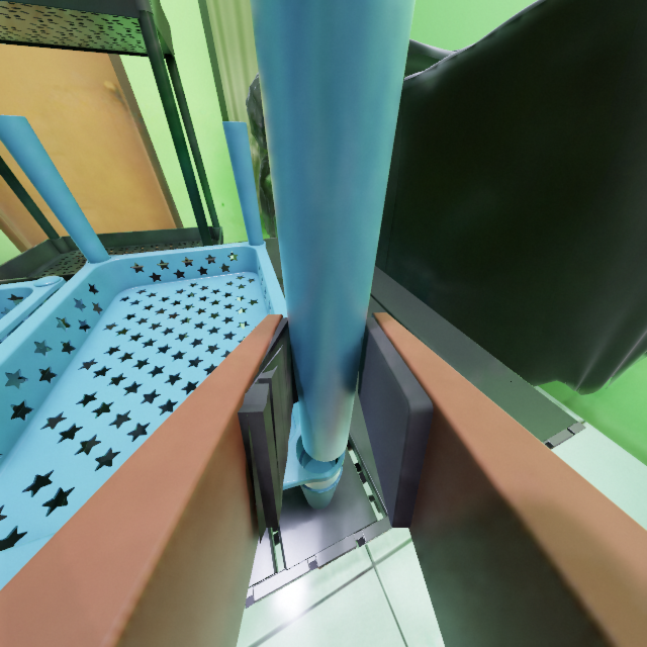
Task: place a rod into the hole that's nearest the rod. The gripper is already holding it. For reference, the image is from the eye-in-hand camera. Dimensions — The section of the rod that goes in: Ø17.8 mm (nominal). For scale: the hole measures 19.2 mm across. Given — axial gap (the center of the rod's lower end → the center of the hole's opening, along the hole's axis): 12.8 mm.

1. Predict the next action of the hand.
Tilt the rod's tail end 5.8 degrees toward the viewer, pivoting on its leading end. Shift the rod 2.6 mm to the left and 1.9 mm away from the viewer. Then slide it straight in.
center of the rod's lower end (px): (324, 439)
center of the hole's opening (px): (318, 447)
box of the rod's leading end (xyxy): [302, 418, 347, 463]
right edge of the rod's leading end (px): (347, 439)
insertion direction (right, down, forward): [-0.01, 0.77, 0.64]
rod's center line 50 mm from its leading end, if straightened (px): (327, 350)
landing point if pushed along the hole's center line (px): (324, 452)
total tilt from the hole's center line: 5.8 degrees
